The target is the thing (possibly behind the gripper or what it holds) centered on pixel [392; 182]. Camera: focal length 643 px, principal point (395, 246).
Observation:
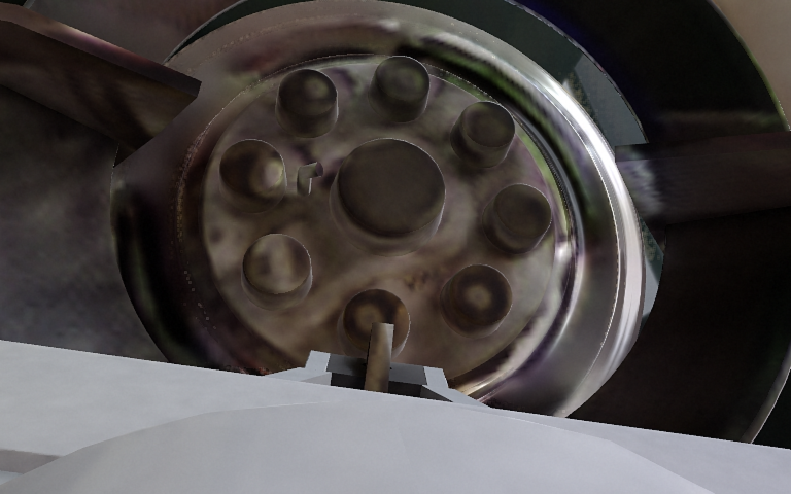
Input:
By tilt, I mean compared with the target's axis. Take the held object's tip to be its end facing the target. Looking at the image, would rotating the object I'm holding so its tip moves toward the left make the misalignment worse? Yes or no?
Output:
No
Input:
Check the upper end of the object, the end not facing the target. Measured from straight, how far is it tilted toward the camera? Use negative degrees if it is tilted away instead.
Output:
2°
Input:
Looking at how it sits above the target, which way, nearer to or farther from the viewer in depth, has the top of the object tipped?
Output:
Toward the viewer
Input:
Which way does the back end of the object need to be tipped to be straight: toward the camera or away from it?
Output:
The back end needs to be tipped away from the camera.
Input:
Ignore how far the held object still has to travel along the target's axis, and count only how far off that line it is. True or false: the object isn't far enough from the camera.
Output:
True
